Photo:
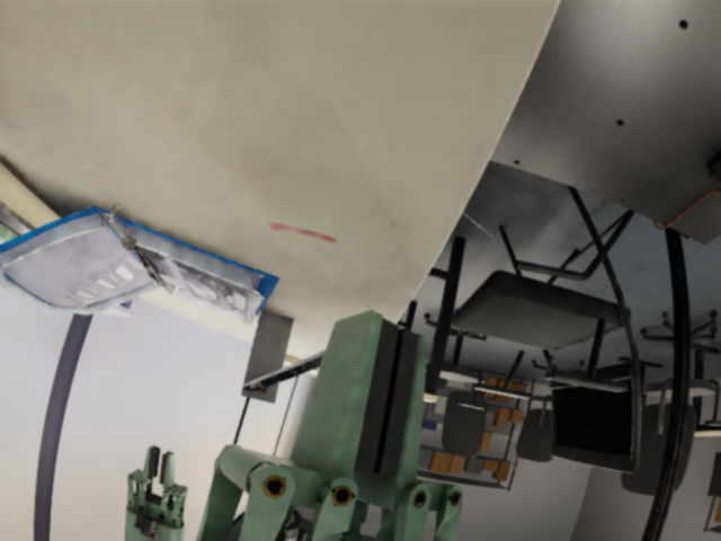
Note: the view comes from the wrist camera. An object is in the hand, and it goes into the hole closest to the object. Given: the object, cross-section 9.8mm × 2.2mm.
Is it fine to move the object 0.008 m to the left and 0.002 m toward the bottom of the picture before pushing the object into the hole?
No. That move goes the wrong way. Swing the object's rear end 21° to the left and 14° toward the bottom of the picture, pivoting on its leading end. Move the object 0.008 m to the right and 0.002 m toward the bottom of the picture. Then push it straight in.
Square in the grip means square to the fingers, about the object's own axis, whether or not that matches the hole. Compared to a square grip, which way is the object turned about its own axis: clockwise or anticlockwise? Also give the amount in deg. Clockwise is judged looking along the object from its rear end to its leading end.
6° anticlockwise
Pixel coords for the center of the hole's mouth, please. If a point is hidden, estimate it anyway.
[258, 389]
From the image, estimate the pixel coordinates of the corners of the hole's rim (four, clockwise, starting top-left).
[250, 383], [267, 388], [266, 394], [249, 389]
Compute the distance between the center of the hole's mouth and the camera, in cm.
24.3 cm
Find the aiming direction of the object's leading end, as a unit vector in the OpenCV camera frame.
[-0.65, 0.43, 0.63]
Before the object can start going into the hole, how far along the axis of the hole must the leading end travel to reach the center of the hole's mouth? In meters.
Hard to tell from nearly end-on: roughly 0.015 to 0.040 m. A look from the side would settle it.
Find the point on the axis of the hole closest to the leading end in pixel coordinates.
[259, 391]
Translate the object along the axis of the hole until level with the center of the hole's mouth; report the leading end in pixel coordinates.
[246, 386]
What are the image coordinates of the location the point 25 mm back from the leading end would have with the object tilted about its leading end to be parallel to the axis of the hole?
[247, 392]
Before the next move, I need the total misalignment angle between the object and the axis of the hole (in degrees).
26
